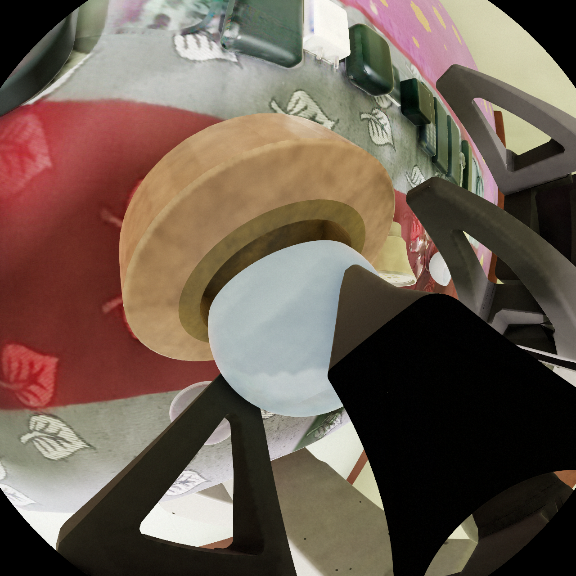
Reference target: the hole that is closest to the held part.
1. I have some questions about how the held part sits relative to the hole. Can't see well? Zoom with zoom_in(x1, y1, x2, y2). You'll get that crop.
zoom_in(60, 110, 390, 440)
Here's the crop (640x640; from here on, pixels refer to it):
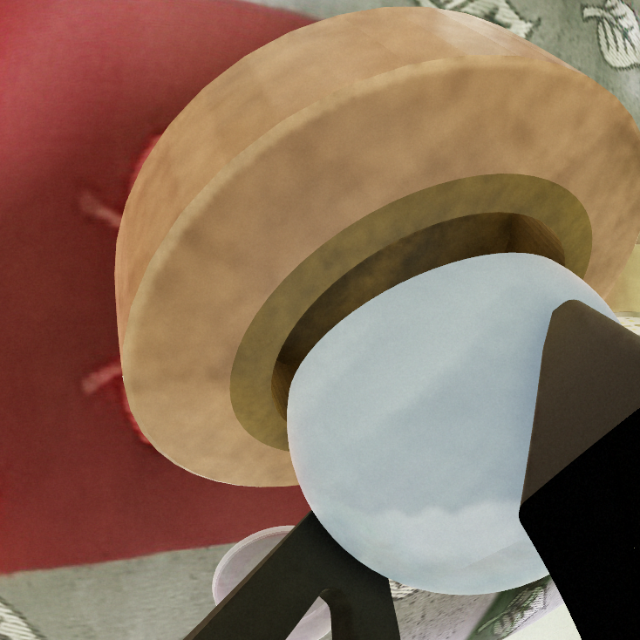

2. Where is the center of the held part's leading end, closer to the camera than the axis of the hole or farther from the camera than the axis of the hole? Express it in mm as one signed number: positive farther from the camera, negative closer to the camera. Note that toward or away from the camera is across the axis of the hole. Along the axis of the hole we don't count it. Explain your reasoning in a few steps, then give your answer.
Leading end at (439, 361), hole at (431, 344)
Gap along the axis ≈ 4.2 mm
Pushed straight in, it lands at (428, 344)
Its miss has a component of 1.0 px closer to the camera
Scale that way ≈ 2.52 px/mm
Offset = 1.0 / 2.52 = 0.4 mm
Final answer: -0.4

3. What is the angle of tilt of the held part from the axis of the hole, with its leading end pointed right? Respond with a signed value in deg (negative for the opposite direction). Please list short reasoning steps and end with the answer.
Leading end at (439, 361)
30 mm back along its center line: (513, 509)
If it were straight, that would be at (528, 500)
The difference has a component of 17.1 px left
At about 6.14 px/mm, that's 17.1 / 6.14 = 2.8 mm
Its tail end leans asin(2.8 / 30) = 5° that way, so its leading end points right
Final answer: 5

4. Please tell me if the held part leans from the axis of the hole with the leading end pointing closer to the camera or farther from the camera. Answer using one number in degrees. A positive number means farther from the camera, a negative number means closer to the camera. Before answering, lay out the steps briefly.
Leading end at (439, 361)
30 mm back along its center line: (513, 509)
If it were straight, that would be at (528, 500)
The difference has a component of 0.3 px farther from the camera
At about 0.62 px/mm, that's 0.3 / 0.62 = 0.5 mm
Its tail end leans asin(0.5 / 30) = 1° that way, so its leading end points closer to the camera
Final answer: -1

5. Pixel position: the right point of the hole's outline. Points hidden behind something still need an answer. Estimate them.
(565, 259)

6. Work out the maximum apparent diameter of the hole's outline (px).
330

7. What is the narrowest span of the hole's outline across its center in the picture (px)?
165

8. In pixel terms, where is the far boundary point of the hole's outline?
(462, 394)

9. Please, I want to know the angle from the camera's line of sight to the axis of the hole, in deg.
62

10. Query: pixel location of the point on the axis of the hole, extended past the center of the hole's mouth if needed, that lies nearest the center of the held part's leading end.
(441, 360)
